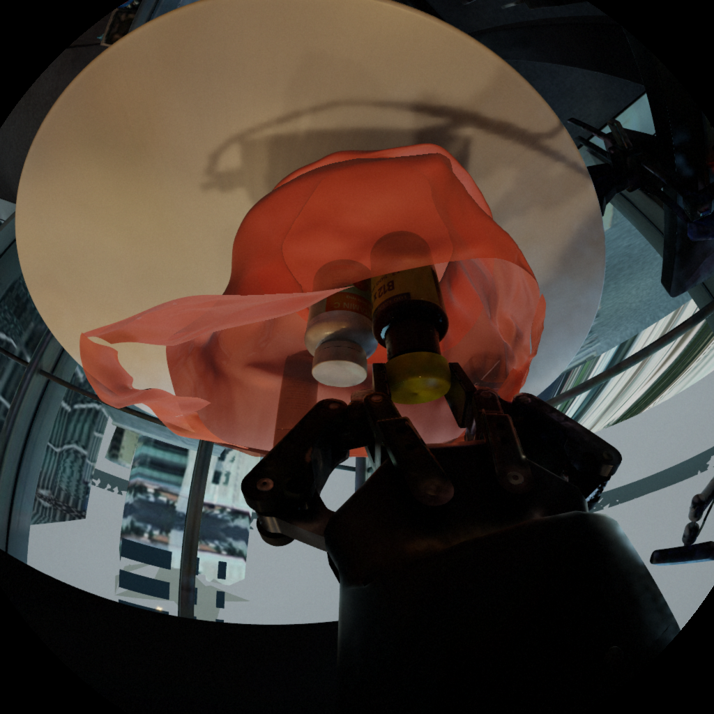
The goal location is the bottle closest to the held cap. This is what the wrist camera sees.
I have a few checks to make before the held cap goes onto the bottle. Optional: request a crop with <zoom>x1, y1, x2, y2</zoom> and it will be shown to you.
<zoom>360, 310, 480, 430</zoom>
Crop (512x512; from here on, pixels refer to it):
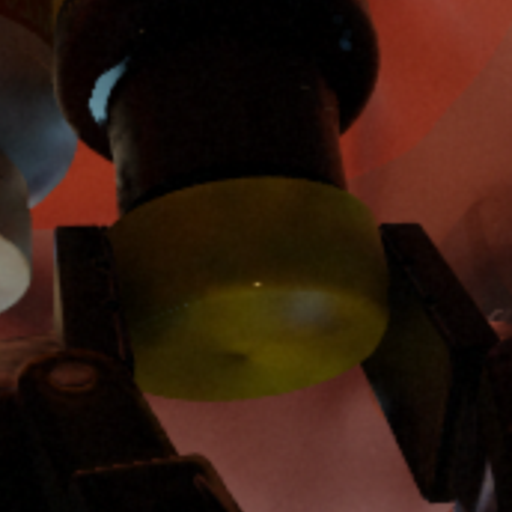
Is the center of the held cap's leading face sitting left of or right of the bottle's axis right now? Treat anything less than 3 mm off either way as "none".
none
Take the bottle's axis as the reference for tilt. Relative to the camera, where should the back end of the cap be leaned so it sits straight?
Toward the camera
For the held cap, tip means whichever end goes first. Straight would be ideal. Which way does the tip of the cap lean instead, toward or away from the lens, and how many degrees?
Toward the lens, 3°
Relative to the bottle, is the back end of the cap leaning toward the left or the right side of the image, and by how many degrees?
Toward the right side, 2 degrees
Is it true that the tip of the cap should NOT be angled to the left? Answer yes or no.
yes
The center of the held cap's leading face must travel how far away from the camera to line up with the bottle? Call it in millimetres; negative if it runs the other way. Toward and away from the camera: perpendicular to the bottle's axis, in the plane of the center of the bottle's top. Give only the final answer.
0.1
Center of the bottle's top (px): (235, 228)
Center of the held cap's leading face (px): (235, 253)
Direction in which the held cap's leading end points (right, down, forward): [-0.02, -0.86, 0.51]
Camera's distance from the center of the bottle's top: 17.4 cm
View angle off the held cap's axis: 63°
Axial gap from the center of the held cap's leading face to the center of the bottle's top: 4.0 mm
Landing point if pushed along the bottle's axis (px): (232, 228)
